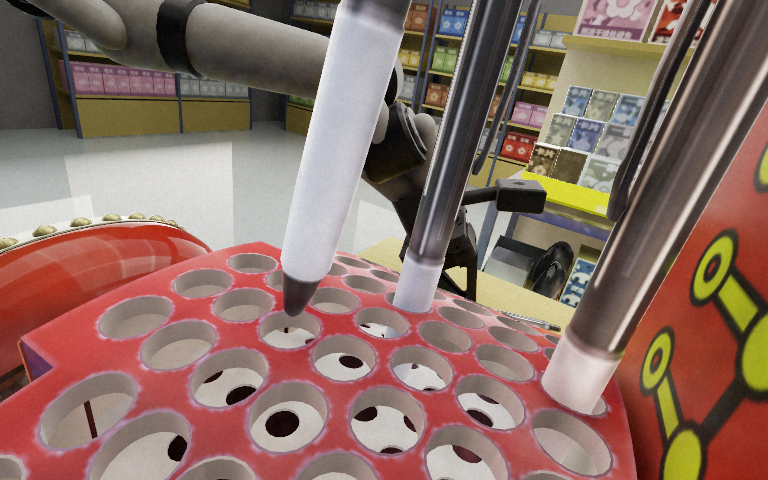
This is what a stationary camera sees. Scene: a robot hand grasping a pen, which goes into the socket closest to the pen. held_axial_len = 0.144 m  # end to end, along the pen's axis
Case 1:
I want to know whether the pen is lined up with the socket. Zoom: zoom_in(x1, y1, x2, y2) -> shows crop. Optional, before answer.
zoom_in(210, 200, 420, 410)
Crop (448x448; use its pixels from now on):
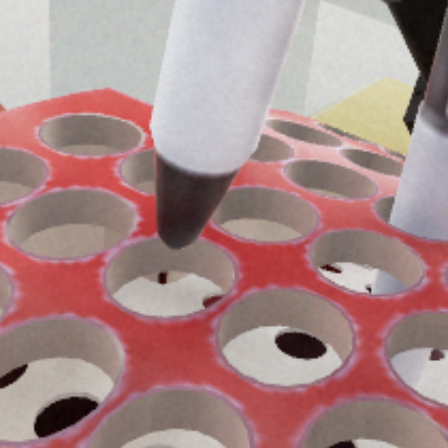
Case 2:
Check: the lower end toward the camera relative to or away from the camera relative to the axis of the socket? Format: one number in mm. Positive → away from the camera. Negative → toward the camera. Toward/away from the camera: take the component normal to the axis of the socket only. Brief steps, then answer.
Lower end at (175, 242), socket at (172, 275)
Gap along the axis ≈ 4.4 mm
Pushed straight in, it lands at (172, 276)
Its miss has a component of 1.3 px toward the camera
Scale that way ≈ 6.28 px/mm
Offset = 1.3 / 6.28 = 0.2 mm
=> -0.2
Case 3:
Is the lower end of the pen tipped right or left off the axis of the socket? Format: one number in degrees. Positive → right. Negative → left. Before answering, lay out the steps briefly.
Lower end at (175, 242)
20 mm back along its center line: (220, 73)
If it were straight, that would be at (187, 64)
The difference has a component of 33.8 px right
At about 11.21 px/mm, that's 33.8 / 11.21 = 3.0 mm
Its upper end leans asin(3.0 / 20) = 9° that way, so its lower end points left
=> -9
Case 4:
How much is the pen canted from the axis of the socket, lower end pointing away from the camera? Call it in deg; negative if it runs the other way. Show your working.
If it were straight, the pen would be seen about 53° from end-on
It's seen about 51° from end-on
Its upper end leans 53 - 51 = 2° toward the camera, so its lower end points away from the camera
=> 2
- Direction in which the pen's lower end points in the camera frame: [-0.31, 0.85, 0.42]
